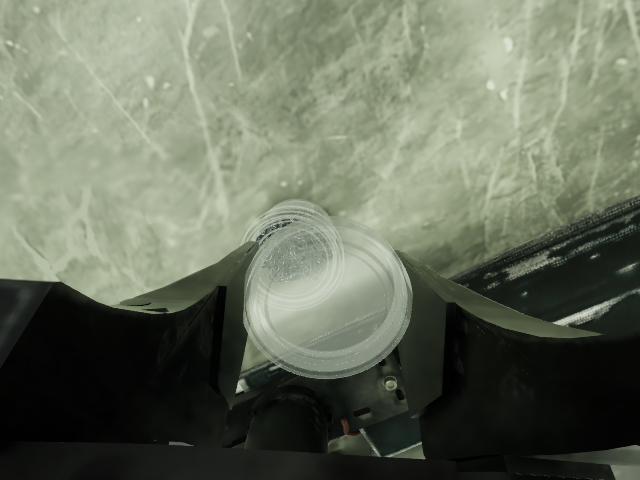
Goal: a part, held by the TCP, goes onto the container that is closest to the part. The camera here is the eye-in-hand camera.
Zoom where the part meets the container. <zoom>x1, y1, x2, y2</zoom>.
<zoom>220, 160, 480, 420</zoom>
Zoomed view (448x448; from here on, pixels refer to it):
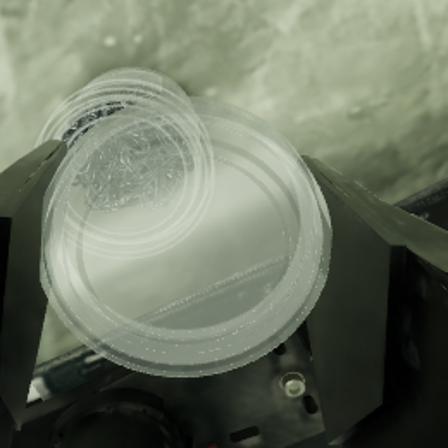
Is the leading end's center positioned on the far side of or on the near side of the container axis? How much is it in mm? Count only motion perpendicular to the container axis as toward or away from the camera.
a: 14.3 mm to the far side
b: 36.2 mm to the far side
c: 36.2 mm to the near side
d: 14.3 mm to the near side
d
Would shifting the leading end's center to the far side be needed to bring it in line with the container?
yes
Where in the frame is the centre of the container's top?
(122, 178)
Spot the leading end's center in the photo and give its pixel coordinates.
(182, 227)
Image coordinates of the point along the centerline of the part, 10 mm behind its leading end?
(183, 249)
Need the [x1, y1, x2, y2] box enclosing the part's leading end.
[46, 95, 318, 342]
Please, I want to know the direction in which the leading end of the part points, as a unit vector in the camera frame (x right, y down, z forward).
[0.00, -0.30, 0.95]
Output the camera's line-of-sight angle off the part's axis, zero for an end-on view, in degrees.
26°
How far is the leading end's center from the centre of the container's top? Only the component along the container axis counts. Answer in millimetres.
60.7 mm
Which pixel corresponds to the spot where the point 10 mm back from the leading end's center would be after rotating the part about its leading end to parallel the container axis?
(183, 250)
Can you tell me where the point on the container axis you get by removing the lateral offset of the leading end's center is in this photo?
(100, 278)
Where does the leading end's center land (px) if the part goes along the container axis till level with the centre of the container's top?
(179, 141)
